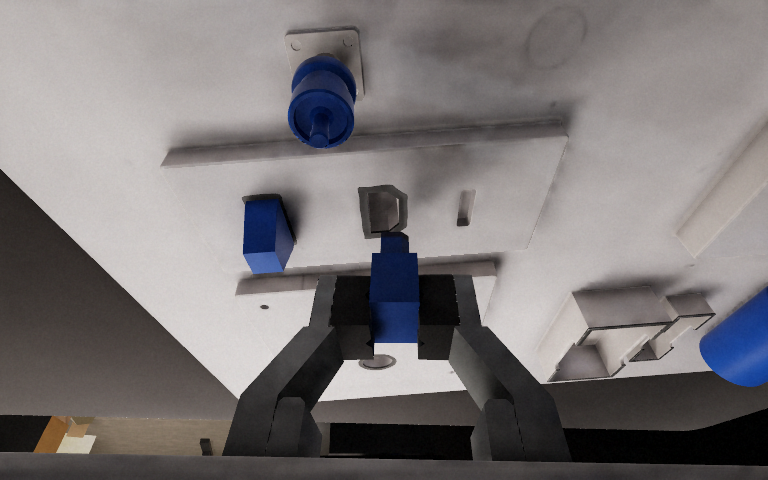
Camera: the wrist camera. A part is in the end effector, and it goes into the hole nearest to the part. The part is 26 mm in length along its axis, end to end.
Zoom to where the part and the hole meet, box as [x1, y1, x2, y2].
[270, 170, 500, 400]
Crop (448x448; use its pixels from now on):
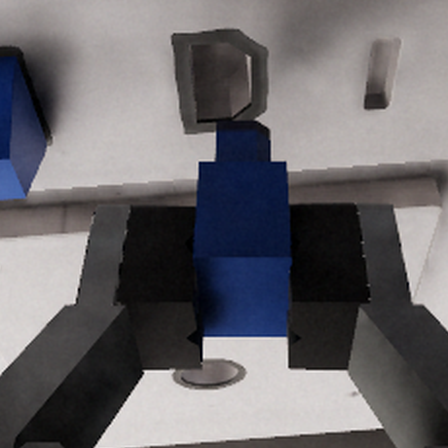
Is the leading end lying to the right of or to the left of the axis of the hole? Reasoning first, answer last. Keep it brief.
Leading end at [244, 156], hole at [222, 85]
Gap along the axis ≈ 13.5 mm
Pushed straight in, it lands at [238, 96]
Its miss has a component of 14.9 px right
Scale that way ≈ 5.85 px/mm
Offset = 14.9 / 5.85 = 2.5 mm
Final answer: right
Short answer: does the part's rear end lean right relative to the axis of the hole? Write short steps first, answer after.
Leading end at [244, 156]
20 mm back along its center line: [243, 262]
If it were straight, that would be at [255, 264]
The difference has a component of 11.8 px left
At about 7.1 px/mm, that's 11.8 / 7.1 = 1.7 mm
Its rear end leans asin(1.7 / 20) = 5° that way, so its leading end points right
Final answer: no
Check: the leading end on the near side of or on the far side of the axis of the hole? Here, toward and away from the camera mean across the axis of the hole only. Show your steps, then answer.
Leading end at [244, 156], hole at [222, 85]
Gap along the axis ≈ 13.5 mm
Pushed straight in, it lands at [238, 96]
Its miss has a component of 13.0 px to the far side
Scale that way ≈ 4.17 px/mm
Offset = 13.0 / 4.17 = 3.1 mm
Final answer: far side
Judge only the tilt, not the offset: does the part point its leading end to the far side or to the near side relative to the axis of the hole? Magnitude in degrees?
1° to the far side
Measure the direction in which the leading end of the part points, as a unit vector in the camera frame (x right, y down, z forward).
[0.03, -0.73, 0.68]
